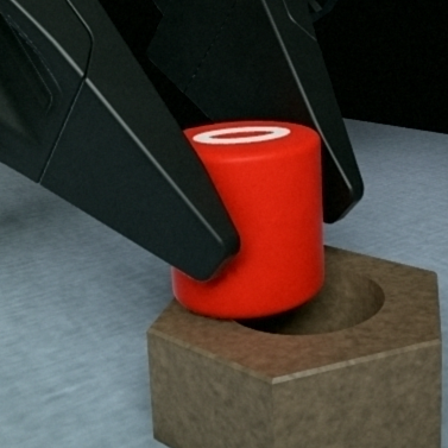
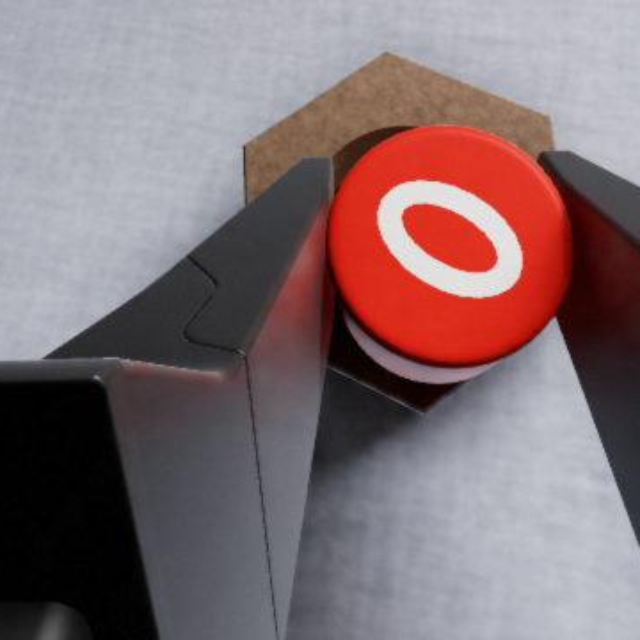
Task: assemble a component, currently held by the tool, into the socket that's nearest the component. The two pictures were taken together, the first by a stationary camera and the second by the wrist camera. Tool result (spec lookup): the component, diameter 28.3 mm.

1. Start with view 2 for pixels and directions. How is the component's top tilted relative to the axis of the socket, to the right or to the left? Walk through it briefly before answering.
Bottom at (433, 283)
20 mm back along its center line: (443, 254)
If it were straight, that would be at (438, 257)
The difference has a component of 4.8 px to the right
At about 8.1 px/mm, that's 4.8 / 8.1 = 0.6 mm
Its top leans asin(0.6 / 20) = 2° that way, so its bottom points to the left
Final answer: right

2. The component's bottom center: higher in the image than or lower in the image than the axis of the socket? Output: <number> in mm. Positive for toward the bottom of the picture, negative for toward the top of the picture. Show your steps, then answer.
Bottom at (433, 283), socket at (404, 216)
Gap along the axis ≈ 0.9 mm
Pushed straight in, it lands at (433, 284)
Its miss has a component of 67.9 px toward the bottom of the picture
Scale that way ≈ 6.57 px/mm
Offset = 67.9 / 6.57 = 10.3 mm
Final answer: 10.3
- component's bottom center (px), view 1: (250, 285)
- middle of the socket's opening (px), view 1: (304, 297)
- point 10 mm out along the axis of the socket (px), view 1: (303, 245)
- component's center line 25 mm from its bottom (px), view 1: (243, 157)
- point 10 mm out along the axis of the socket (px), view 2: (403, 200)
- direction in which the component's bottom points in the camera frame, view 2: [0.04, 0.36, 0.93]
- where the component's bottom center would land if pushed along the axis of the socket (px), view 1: (250, 289)
